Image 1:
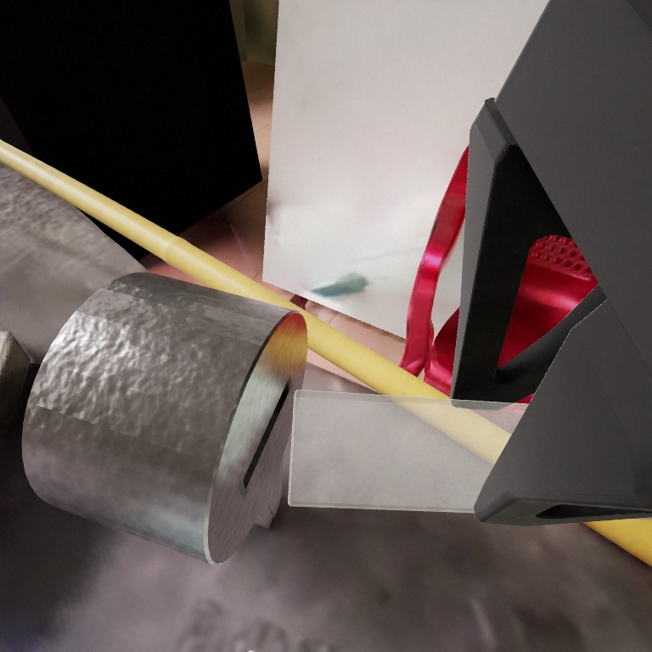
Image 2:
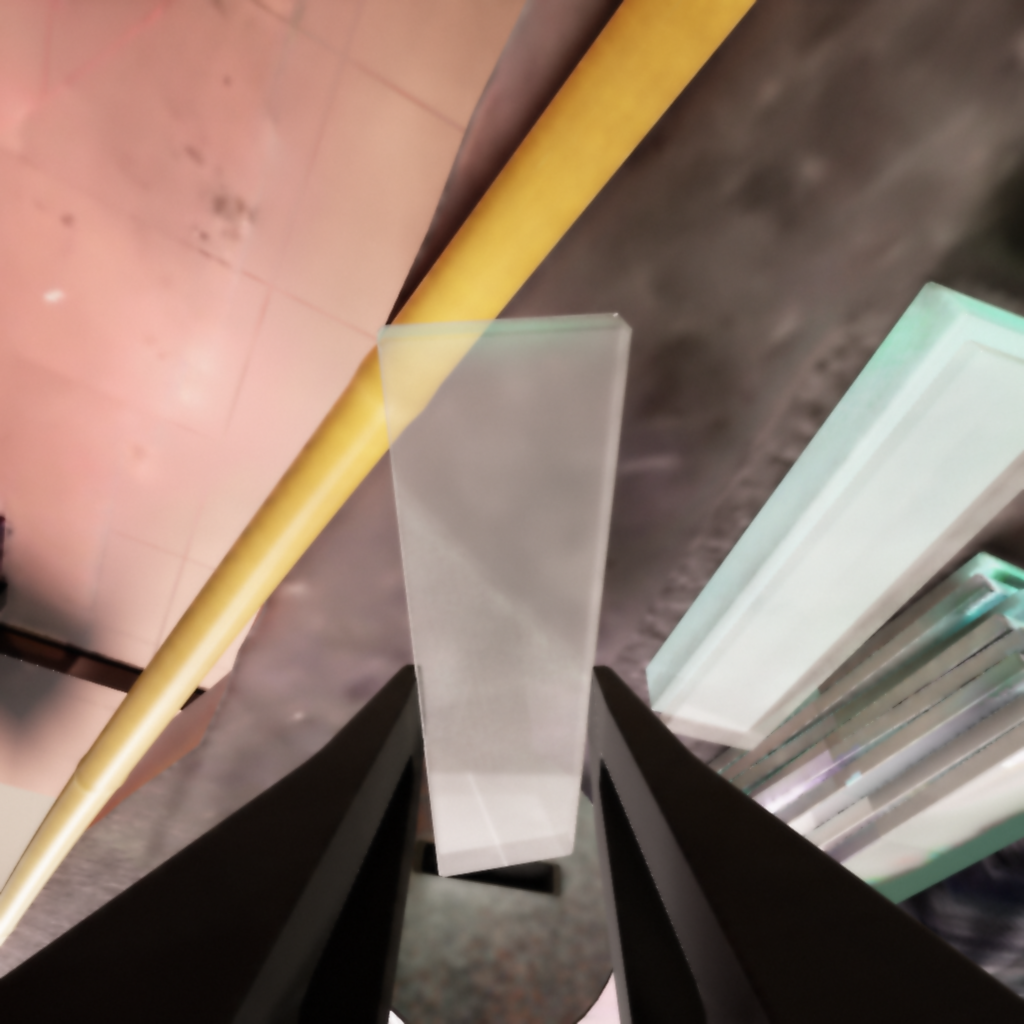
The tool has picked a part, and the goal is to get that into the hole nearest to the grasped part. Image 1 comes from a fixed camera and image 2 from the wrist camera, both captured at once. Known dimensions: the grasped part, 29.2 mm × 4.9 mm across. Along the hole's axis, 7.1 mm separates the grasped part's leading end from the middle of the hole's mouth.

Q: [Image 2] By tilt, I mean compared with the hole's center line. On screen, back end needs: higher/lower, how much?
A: Lower, 5°

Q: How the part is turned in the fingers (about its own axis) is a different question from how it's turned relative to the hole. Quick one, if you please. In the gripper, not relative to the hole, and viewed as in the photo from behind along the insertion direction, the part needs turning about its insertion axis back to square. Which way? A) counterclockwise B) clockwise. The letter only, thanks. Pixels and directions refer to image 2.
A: B

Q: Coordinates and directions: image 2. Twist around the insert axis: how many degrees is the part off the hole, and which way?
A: 11°, counterclockwise

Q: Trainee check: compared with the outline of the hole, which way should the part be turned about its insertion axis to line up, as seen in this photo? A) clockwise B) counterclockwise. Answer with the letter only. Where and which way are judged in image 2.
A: A

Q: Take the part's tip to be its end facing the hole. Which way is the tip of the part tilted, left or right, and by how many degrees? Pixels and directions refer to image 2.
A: Right, 17 degrees

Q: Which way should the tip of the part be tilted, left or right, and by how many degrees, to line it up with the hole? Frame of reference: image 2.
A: Left, 17 degrees
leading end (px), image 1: (291, 444)
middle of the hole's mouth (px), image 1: (268, 431)
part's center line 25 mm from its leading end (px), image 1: (385, 449)
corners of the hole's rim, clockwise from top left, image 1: (288, 379), (288, 391), (245, 490), (243, 479)
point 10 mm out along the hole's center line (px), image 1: (304, 442)
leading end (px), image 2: (505, 855)
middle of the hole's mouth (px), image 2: (489, 868)
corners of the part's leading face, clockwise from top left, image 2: (437, 855), (568, 833), (573, 855), (439, 878)
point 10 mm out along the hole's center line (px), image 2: (502, 849)
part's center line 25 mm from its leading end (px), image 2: (505, 789)
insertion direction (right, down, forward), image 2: [-0.30, 0.73, 0.61]
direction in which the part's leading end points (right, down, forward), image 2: [-0.01, 0.82, 0.58]
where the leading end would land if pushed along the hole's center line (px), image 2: (496, 868)
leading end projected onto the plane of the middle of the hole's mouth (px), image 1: (266, 436)
